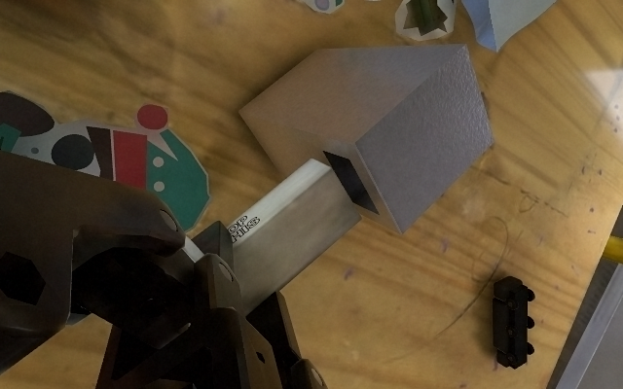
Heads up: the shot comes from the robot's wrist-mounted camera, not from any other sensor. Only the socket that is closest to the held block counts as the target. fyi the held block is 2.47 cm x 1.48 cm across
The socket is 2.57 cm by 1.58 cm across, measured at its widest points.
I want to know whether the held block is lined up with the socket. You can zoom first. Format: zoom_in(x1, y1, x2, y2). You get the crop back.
zoom_in(240, 130, 440, 330)
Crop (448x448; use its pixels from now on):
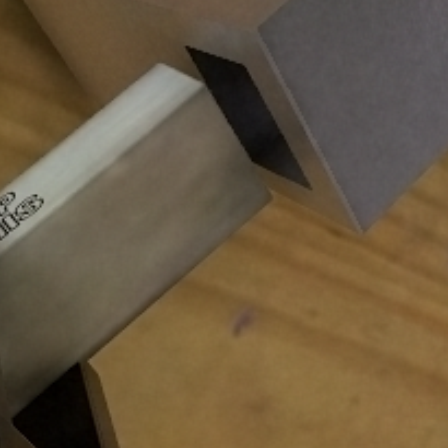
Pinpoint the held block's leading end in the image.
[217, 129]
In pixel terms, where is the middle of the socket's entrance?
[248, 118]
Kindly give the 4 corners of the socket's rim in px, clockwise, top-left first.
[183, 44], [244, 64], [313, 191], [252, 162]
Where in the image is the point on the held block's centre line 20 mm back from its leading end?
[121, 210]
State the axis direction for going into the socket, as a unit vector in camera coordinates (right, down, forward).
[0.72, -0.65, 0.24]
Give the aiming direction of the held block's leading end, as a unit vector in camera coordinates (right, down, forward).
[0.76, -0.63, 0.18]
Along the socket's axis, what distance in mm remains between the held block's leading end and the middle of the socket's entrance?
3.1 mm
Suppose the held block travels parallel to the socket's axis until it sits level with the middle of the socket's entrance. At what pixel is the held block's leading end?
[231, 117]
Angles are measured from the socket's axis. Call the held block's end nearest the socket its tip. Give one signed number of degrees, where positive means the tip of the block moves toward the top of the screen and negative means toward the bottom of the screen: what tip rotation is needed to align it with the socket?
2
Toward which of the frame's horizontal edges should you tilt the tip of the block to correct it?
Toward the top edge
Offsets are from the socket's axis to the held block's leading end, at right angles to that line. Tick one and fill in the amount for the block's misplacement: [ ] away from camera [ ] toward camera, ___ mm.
Away from camera, 5.8 mm
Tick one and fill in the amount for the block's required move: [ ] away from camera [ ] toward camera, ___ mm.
Toward camera, 5.8 mm
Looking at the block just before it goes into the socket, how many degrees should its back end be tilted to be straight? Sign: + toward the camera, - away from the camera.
+4°
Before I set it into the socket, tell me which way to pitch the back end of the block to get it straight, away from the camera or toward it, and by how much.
Toward the camera by 4°
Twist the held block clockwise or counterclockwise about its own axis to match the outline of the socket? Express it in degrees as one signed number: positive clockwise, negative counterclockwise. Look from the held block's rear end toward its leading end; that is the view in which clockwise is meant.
2
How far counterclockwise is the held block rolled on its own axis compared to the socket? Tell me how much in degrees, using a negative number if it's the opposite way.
2
